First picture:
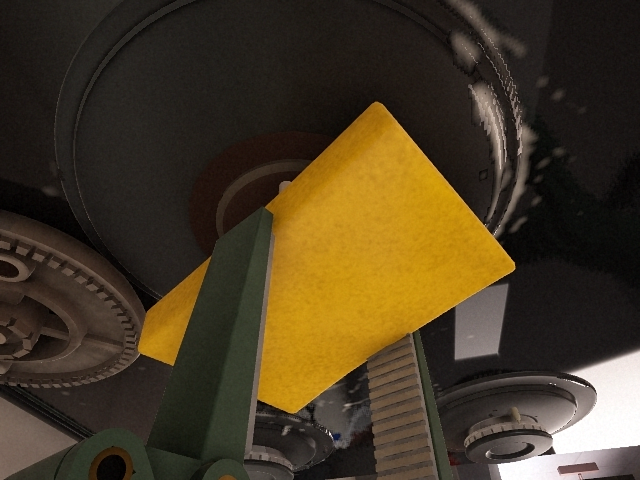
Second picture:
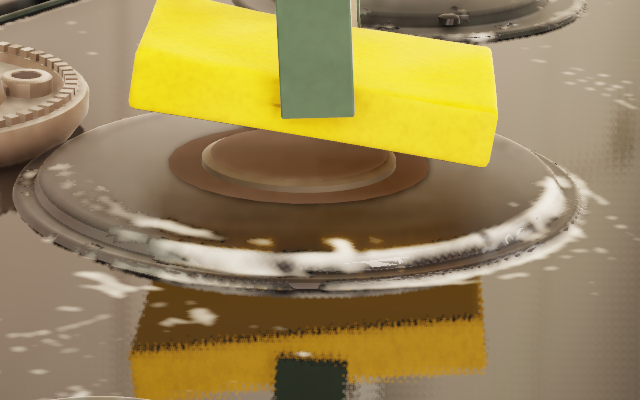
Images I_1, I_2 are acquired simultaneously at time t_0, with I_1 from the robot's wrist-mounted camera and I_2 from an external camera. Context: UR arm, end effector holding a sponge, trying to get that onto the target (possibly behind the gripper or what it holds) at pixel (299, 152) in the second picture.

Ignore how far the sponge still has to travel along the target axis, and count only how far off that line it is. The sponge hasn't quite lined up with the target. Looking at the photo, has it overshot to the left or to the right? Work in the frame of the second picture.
It has overshot to the right.
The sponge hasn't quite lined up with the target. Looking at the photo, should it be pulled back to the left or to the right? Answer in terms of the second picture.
It should be pulled back to the left.
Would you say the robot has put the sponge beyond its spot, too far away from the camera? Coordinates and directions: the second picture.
No
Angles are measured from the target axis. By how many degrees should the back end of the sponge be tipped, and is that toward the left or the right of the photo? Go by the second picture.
8.1°, toward the left.
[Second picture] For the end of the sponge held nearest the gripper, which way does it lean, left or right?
right
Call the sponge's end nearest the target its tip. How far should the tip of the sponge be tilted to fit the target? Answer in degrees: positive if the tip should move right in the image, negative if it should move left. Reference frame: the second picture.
+8.1°
